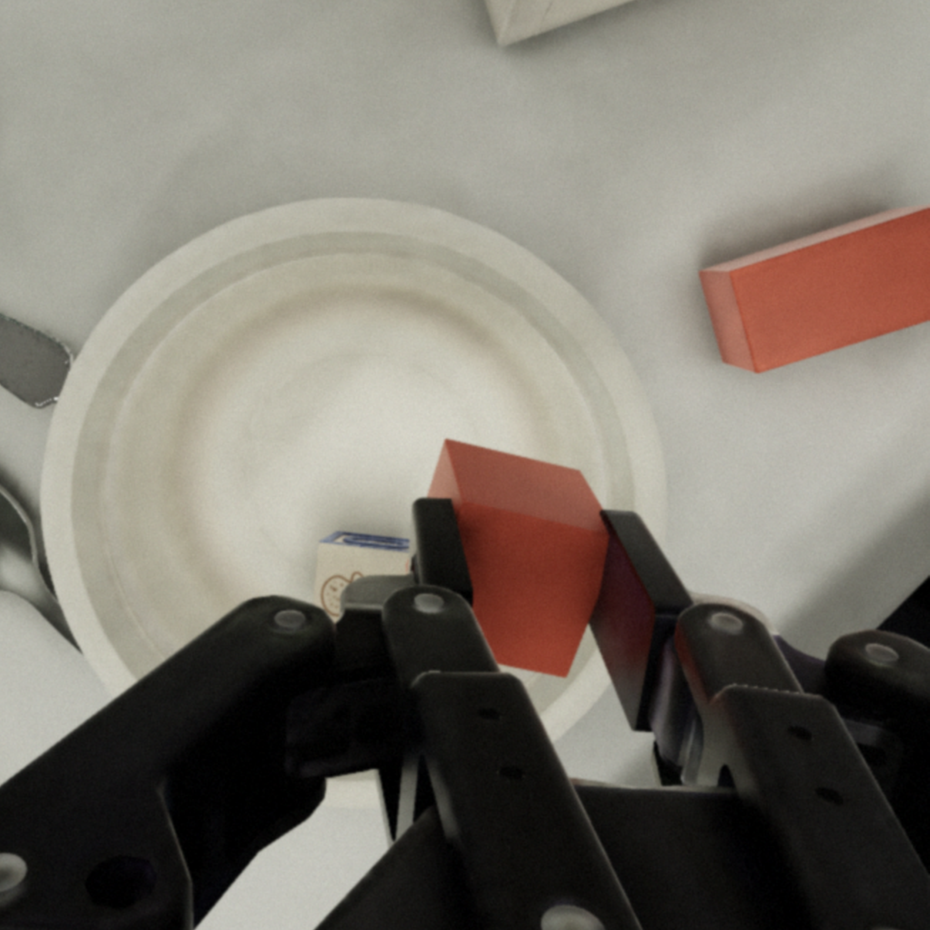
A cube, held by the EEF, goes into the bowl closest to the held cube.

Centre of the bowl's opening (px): (349,519)
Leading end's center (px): (491,518)
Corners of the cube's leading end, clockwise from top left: (444,437), (581,469), (535,594), (404,567)
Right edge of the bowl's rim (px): (634,522)
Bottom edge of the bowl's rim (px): (351,780)
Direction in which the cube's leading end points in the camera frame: [-0.05, -0.35, 0.93]
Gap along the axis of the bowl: 38.1 mm
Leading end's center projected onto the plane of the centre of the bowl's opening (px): (479,478)
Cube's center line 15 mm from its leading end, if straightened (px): (497,539)
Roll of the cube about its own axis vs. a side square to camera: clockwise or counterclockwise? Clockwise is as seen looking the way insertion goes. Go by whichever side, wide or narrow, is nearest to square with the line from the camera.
Clockwise
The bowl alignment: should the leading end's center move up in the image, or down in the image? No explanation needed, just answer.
Down
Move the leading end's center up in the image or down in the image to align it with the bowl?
Down
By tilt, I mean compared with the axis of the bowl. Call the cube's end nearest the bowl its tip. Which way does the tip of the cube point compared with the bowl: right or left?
Left
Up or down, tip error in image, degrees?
Up 12°
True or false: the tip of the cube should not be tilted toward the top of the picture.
True
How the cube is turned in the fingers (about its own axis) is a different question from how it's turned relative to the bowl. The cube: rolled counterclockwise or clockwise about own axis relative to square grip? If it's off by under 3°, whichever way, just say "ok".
Clockwise
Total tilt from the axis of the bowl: 13°
